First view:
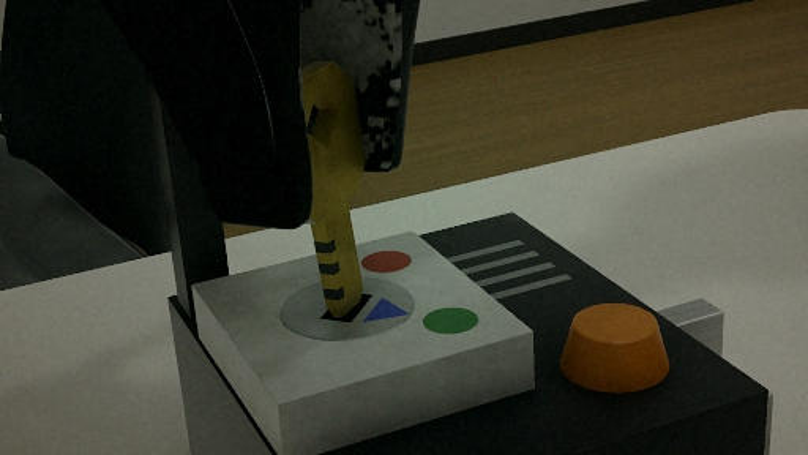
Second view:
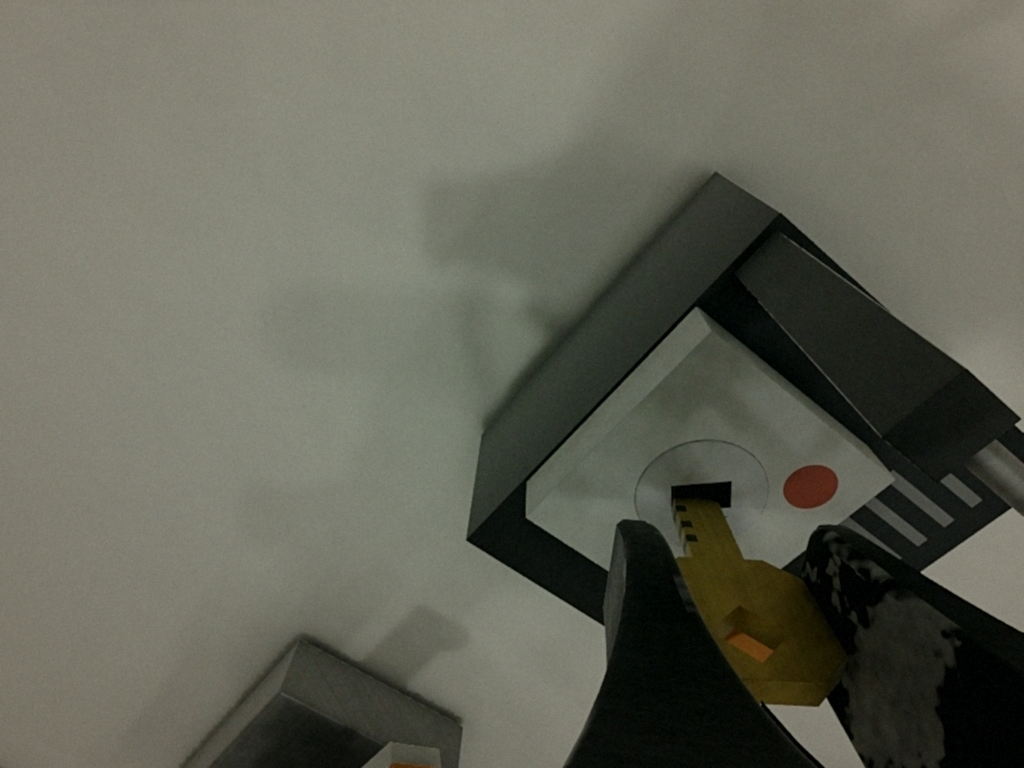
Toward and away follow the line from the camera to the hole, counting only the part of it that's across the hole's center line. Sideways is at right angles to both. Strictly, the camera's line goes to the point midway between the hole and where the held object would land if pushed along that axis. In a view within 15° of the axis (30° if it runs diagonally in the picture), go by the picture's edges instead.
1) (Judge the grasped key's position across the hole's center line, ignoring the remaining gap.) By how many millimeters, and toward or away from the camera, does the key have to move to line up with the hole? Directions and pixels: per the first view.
2.2 mm away from the camera.
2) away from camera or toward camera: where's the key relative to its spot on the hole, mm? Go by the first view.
toward camera, 2.2 mm
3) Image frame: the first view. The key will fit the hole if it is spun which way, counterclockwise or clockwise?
counterclockwise
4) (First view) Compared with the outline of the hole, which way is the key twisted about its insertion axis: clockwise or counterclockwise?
It's twisted clockwise.
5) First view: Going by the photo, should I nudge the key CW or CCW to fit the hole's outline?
Nudge it 7.8° CCW.
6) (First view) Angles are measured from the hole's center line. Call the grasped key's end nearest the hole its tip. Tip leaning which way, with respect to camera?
Toward the camera.
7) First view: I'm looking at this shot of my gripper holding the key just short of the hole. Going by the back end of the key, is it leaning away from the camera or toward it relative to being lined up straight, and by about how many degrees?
Away from the camera, 2.1°
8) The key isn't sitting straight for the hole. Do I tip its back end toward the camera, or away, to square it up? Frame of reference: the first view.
Toward
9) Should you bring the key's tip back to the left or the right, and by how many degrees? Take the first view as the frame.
The left, 4.8°
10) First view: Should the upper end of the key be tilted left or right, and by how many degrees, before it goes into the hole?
Right, 4.8 degrees
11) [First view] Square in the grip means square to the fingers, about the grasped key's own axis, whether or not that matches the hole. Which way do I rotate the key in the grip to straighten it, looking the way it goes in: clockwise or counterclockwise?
clockwise
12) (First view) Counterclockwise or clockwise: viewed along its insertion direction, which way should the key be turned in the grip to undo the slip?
It should be turned clockwise in the grip.
